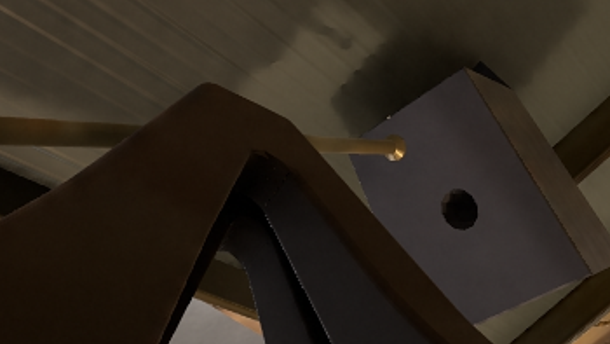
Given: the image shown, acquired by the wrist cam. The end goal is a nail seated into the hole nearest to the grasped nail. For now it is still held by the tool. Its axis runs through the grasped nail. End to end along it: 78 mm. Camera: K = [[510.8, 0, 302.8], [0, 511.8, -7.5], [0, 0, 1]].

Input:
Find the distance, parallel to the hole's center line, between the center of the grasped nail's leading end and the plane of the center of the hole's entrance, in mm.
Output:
9.9 mm
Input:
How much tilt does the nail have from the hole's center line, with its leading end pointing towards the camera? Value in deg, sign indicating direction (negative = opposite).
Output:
1
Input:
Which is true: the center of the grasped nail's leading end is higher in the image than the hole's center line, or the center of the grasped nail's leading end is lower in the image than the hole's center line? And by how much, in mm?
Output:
Higher, 10.0 mm
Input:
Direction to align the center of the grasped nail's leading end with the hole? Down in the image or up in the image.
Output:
Down
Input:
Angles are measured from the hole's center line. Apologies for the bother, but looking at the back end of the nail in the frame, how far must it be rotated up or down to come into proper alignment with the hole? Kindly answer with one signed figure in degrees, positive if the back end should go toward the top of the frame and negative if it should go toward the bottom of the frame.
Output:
+3°
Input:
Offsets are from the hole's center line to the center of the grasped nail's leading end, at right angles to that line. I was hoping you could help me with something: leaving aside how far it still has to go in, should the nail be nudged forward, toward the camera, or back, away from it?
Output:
forward
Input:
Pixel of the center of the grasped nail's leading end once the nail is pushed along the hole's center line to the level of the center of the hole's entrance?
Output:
(420, 151)
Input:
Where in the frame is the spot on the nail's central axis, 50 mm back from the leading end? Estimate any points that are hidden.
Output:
(178, 139)
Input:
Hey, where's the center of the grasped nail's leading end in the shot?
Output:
(396, 147)
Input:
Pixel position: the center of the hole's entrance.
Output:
(459, 209)
